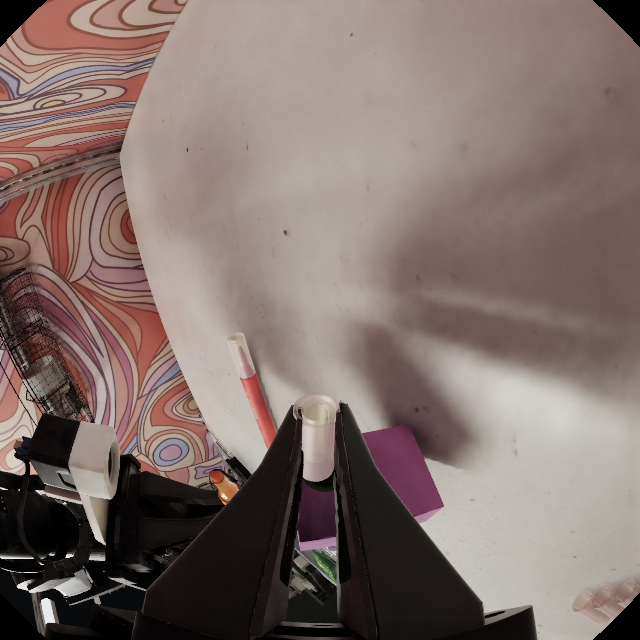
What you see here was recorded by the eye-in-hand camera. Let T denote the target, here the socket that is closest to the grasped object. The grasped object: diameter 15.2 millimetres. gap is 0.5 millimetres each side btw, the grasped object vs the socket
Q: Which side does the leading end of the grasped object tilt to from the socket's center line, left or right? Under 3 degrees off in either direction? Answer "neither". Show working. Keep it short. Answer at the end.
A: Leading end at (315, 465)
30 mm back along its center line: (316, 421)
If it were straight, that would be at (318, 427)
The difference has a component of 2.3 px left
At about 3.02 px/mm, that's 2.3 / 3.02 = 0.8 mm
Its tail end leans asin(0.8 / 30) = 2° that way, so its leading end points right
Answer: neither
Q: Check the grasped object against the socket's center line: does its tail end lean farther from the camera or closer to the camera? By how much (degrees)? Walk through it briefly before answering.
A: Leading end at (315, 465)
30 mm back along its center line: (316, 421)
If it were straight, that would be at (318, 427)
The difference has a component of 6.1 px farther from the camera
At about 2.47 px/mm, that's 6.1 / 2.47 = 2.5 mm
Its tail end leans asin(2.5 / 30) = 5° that way, so its leading end points closer to the camera
Answer: 5 degrees farther
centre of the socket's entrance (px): (325, 469)
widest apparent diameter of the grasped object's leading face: 37 px
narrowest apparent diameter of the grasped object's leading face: 31 px
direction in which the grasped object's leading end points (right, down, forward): [-0.02, 0.86, 0.52]
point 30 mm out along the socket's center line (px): (329, 434)
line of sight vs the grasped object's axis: 30 degrees
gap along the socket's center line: 3.5 mm
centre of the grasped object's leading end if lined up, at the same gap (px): (325, 466)
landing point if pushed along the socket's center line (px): (315, 469)
